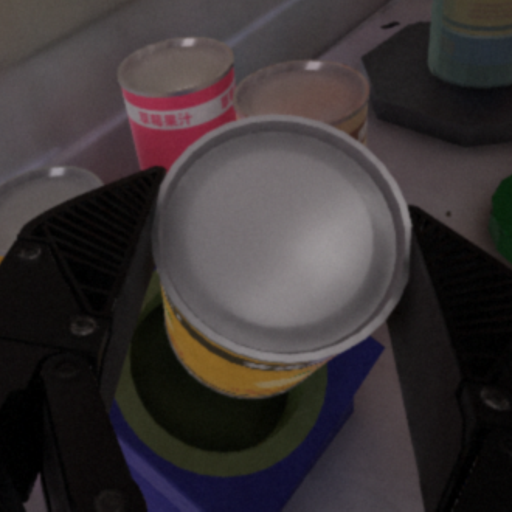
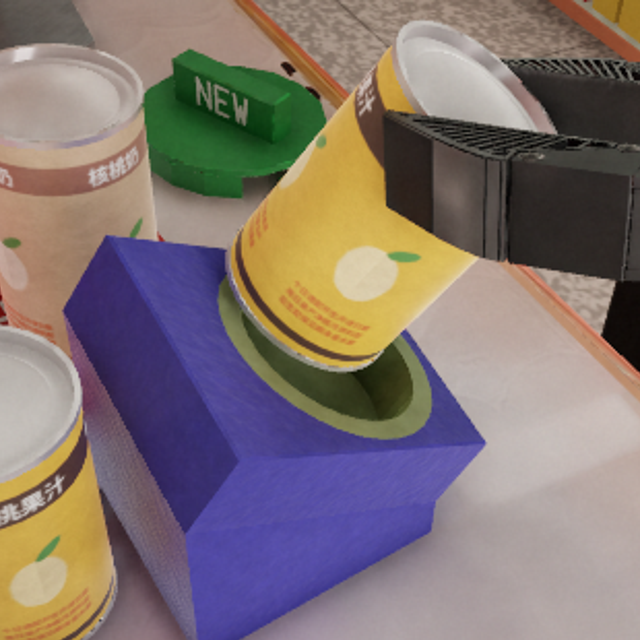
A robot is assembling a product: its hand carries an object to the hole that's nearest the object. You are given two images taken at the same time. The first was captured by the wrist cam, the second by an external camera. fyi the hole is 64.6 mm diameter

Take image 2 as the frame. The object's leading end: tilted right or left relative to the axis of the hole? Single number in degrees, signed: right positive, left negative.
-6

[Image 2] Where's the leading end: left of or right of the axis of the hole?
left

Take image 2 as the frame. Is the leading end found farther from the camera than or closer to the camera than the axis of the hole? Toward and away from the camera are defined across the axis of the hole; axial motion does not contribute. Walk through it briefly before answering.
Image 2: leading end at (308, 294), hole at (330, 346)
Image 1: leading end at (248, 312), hole at (219, 357)
Let g be the gap along the axis, d the offset away from image 2's camera, and s the offset to the right in image 2
s ≈ -15.6 mm
In image 2 it looks 9.7 mm out along the axis: 0.86 g + 0.51 d + 0.01 s = 9.7
In image 1 it looks -2.1 mm across the axis (right is positive): 0.79 d + 0.61 s = -2.1
Solving: g = 5.9 mm, d = 9.4 mm
Answer: farther

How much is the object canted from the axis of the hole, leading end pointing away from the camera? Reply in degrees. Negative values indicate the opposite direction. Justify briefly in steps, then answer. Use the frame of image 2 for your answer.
If it were straight, the object would be seen about 61° from end-on
It's seen about 52° from end-on
Its back end leans 61 - 52 = 9° closer to the camera, so its leading end points farther from the camera
Answer: 9

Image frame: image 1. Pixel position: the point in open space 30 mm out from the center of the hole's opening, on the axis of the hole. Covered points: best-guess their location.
(237, 334)

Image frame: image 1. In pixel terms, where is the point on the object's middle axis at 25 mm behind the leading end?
(254, 296)

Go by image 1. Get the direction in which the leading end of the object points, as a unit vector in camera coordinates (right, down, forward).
[0.02, 0.36, 0.93]

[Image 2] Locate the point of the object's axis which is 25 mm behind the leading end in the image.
(351, 248)

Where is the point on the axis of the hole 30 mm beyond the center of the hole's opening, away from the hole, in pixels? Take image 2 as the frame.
(379, 281)

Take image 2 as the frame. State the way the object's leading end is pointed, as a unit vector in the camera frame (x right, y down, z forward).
[-0.64, 0.52, 0.56]

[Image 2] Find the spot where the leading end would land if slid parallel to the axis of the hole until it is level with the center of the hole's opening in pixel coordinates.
(299, 307)

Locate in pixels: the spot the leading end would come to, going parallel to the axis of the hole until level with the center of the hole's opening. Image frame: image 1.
(244, 317)

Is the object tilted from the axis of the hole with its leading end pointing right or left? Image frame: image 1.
right

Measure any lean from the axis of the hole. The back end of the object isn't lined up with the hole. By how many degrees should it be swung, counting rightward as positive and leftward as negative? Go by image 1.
+9°
